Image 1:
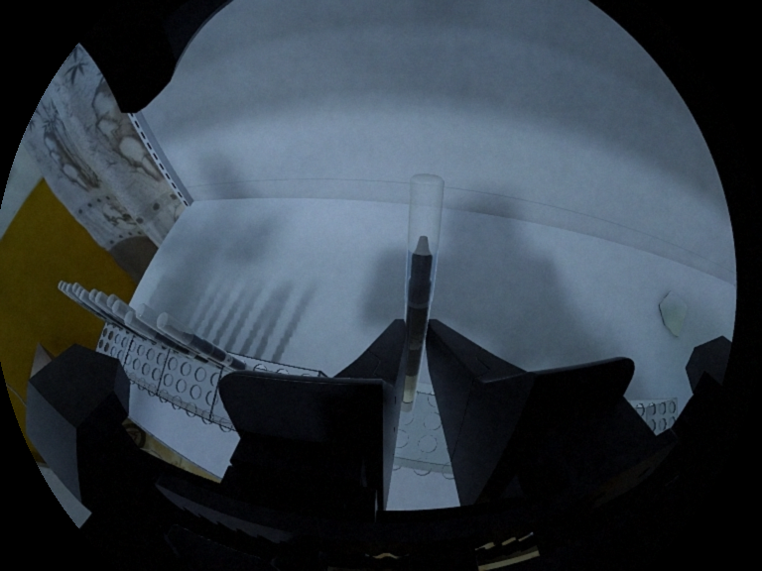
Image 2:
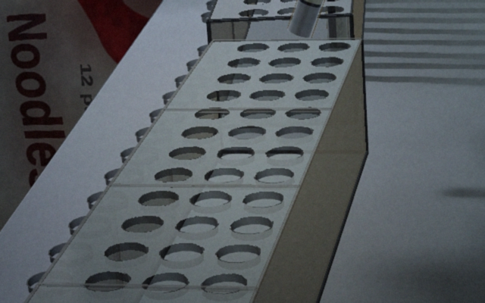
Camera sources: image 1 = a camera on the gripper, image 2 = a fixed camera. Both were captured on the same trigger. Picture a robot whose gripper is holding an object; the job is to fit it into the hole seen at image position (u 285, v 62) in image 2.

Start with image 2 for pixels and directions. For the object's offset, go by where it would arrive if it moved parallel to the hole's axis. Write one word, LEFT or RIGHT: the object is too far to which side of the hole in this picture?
RIGHT
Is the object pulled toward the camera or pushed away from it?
pulled
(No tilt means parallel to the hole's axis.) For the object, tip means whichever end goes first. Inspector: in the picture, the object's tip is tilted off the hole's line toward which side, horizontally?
Left
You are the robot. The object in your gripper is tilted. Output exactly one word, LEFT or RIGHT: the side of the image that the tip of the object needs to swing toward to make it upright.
RIGHT
